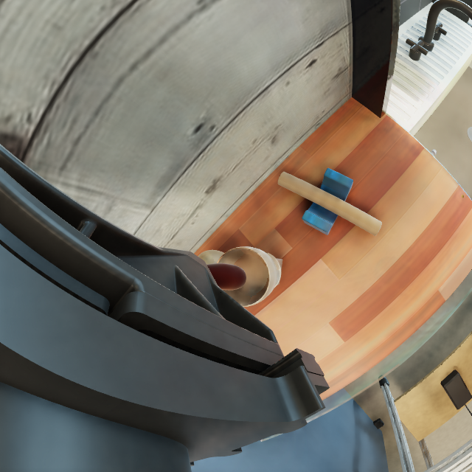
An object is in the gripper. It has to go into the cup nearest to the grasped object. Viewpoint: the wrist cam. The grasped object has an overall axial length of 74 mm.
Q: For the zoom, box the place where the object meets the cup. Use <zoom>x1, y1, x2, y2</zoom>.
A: <zoom>190, 220, 290, 320</zoom>
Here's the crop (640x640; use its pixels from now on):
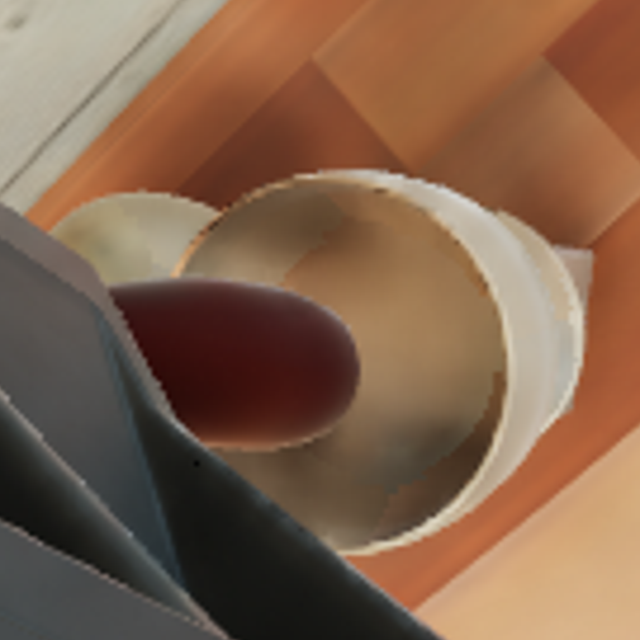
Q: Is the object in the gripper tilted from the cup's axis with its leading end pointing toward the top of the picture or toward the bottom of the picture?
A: down
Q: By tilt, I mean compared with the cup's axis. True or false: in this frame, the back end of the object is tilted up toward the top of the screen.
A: True
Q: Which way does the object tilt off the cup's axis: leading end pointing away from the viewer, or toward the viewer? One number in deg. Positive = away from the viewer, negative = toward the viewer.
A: -5
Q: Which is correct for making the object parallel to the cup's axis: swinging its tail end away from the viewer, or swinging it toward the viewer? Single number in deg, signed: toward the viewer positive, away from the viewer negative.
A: 5
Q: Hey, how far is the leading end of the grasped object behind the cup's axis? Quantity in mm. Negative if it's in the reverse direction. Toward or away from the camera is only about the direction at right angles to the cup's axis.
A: 2
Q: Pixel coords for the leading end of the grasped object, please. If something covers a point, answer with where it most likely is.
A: (299, 371)
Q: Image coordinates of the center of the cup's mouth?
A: (324, 367)
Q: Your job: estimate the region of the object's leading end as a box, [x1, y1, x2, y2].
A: [238, 301, 363, 442]
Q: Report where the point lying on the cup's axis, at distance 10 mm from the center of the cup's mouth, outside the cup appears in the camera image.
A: (292, 375)
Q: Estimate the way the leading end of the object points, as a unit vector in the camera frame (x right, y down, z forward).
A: [0.49, 0.20, 0.85]
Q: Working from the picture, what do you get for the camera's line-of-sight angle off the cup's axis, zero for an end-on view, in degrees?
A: 22°
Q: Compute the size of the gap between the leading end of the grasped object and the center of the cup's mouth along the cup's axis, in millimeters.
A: 3 mm
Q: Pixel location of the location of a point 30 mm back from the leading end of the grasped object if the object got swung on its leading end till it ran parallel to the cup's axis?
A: (188, 397)
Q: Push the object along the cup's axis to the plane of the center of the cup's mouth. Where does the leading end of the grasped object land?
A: (307, 369)
